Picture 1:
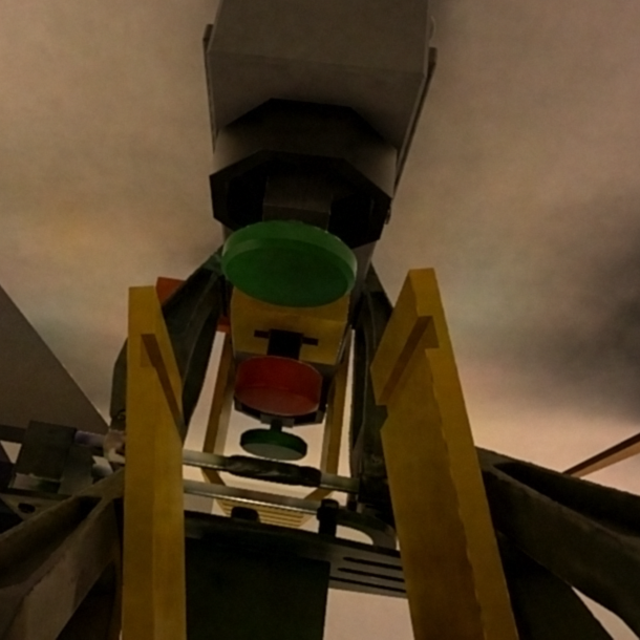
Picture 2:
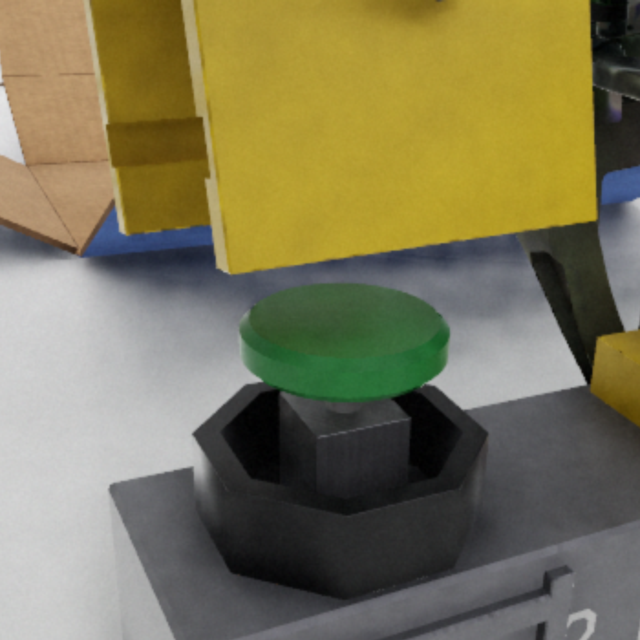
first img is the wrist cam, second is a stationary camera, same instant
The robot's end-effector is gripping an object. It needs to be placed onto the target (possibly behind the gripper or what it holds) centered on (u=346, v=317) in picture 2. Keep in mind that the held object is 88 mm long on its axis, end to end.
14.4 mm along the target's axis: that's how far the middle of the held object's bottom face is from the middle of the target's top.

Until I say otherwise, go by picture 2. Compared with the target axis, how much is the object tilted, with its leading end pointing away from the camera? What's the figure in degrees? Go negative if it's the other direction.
-11
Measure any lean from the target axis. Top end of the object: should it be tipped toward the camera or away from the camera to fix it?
toward
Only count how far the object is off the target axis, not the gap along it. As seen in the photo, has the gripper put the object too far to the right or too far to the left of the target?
It has put it too far to the left.
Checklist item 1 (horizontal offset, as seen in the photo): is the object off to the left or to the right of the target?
Left
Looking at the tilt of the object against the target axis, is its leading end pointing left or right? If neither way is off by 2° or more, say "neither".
Right
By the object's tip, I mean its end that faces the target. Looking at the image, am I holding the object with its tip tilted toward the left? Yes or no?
No
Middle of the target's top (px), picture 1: (286,279)
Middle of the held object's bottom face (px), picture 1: (278,332)
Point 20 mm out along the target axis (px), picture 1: (273,357)
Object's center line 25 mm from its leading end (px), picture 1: (288,441)
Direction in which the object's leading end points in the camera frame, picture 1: [-0.06, -0.88, 0.46]
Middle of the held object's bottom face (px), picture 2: (336,227)
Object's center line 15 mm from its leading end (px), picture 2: (326,121)
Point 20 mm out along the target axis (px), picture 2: (349,189)
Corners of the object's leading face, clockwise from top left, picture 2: (119,233), (400,198), (598,220), (229,275)
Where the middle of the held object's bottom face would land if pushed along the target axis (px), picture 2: (335,318)
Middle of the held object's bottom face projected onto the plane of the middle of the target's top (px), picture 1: (287,276)
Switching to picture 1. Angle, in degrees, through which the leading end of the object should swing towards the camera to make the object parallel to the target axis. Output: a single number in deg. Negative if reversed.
+2
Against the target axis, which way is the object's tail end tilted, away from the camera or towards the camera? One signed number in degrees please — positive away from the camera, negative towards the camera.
-2
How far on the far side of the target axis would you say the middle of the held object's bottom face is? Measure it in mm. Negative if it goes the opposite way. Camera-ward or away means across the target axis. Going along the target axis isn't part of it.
-2
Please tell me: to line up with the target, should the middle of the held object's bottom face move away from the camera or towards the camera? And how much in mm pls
2 mm away
